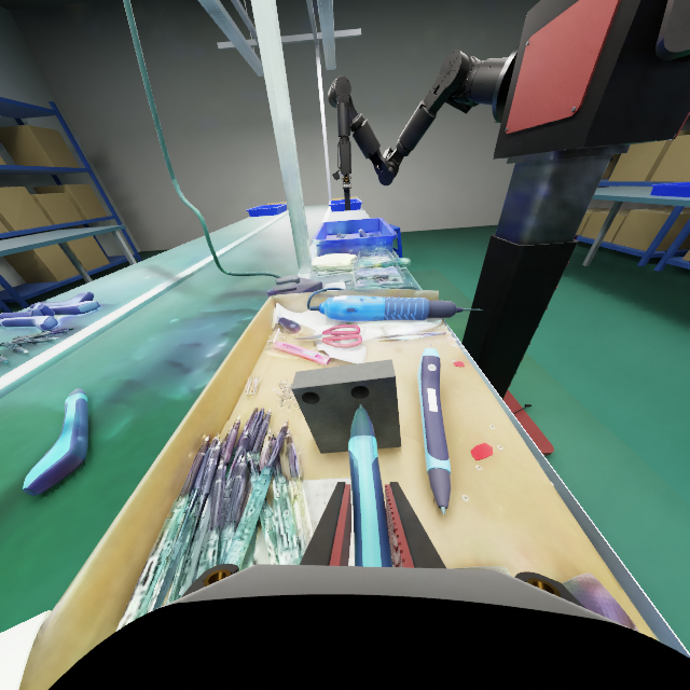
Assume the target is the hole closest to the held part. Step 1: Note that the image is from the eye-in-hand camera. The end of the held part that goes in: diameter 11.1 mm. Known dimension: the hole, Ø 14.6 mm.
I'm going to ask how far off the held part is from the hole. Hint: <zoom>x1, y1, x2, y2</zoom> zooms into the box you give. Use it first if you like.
<zoom>320, 350, 430, 460</zoom>
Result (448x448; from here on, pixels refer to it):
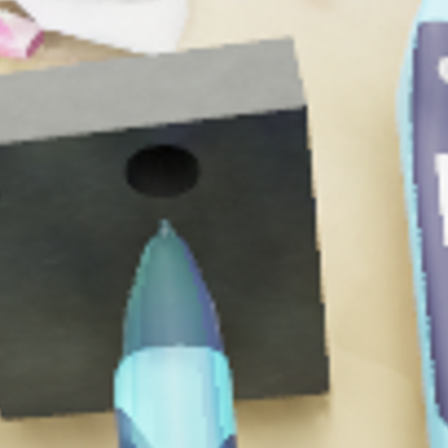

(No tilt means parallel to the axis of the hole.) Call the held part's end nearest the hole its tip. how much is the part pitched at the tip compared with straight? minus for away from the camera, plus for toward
+4°

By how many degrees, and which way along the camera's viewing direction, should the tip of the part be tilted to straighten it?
4° away from the camera

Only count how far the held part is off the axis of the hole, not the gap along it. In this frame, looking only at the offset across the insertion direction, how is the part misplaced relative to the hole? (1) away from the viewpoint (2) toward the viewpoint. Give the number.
1

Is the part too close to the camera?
No.

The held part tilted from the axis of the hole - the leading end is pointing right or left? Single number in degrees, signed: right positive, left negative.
0
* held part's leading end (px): (164, 221)
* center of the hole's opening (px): (162, 172)
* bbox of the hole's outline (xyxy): [124, 144, 201, 197]
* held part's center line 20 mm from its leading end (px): (168, 314)
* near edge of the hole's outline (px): (161, 144)
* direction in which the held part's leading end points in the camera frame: [0.02, -0.64, 0.77]
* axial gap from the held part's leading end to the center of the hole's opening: 3.8 mm
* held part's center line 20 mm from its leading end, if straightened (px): (168, 310)
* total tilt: 4 deg
